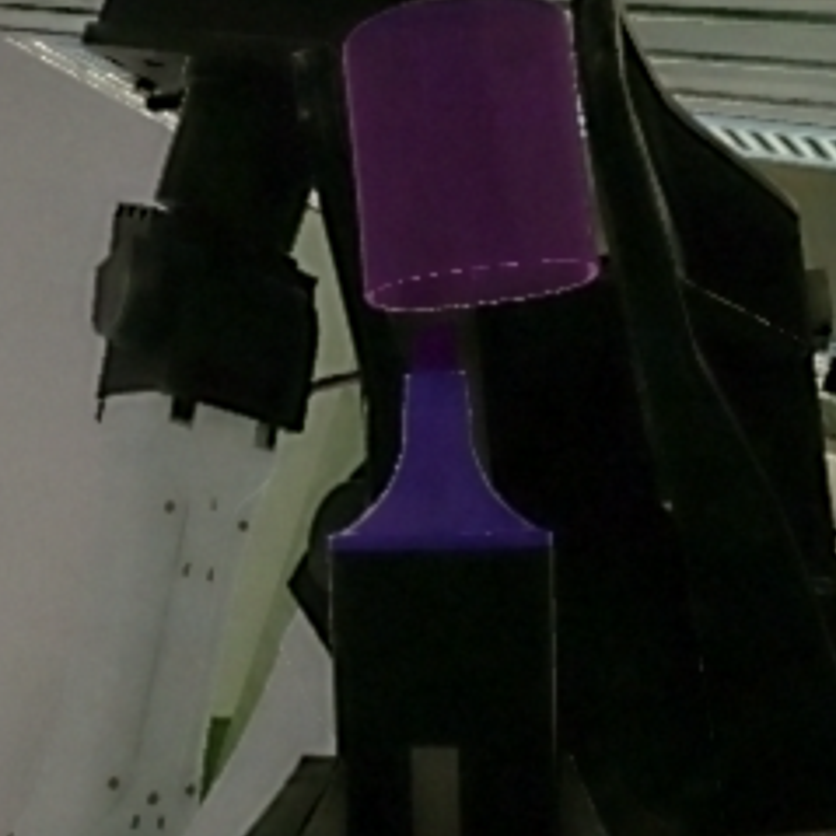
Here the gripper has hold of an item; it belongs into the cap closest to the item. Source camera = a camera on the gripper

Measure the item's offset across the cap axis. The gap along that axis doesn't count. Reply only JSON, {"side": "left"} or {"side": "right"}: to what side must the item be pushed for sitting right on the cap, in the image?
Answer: {"side": "right"}
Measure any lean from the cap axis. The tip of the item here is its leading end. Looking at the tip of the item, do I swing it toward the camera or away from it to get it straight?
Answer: Away
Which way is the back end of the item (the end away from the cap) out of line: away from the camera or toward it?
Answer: Away from the camera
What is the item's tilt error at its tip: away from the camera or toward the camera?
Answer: The tip is off by 4° toward the camera.
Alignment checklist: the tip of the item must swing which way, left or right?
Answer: left
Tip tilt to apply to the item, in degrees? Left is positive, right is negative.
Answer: +5°
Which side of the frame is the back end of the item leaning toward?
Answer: Left
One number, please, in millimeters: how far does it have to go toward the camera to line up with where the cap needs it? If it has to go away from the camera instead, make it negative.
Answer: +7.7 mm
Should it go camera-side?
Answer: Yes.
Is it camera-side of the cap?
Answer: No.
